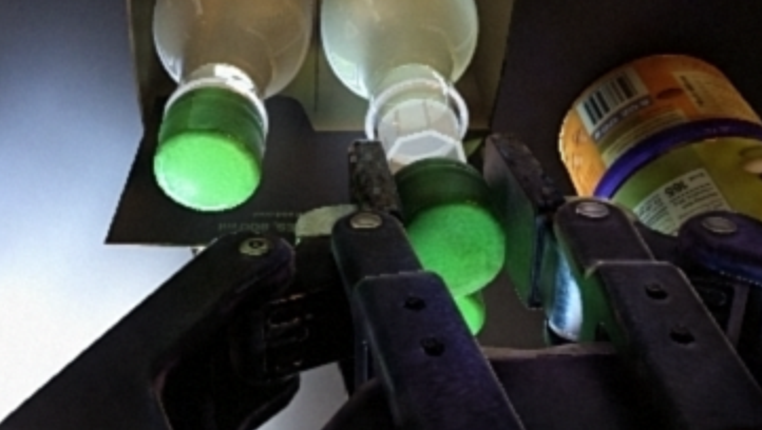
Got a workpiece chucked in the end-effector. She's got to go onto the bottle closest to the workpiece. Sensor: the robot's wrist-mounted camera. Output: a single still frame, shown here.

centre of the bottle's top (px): (424, 165)
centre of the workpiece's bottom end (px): (434, 208)
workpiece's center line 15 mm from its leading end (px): (446, 243)
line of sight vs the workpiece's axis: 30°
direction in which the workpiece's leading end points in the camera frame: [-0.06, -0.39, 0.92]
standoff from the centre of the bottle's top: 16.1 mm
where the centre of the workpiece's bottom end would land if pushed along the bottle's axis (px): (425, 164)
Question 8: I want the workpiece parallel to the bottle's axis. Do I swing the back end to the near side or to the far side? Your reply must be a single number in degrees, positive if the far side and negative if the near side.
12
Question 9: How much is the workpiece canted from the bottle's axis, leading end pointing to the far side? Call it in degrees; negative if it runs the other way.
12
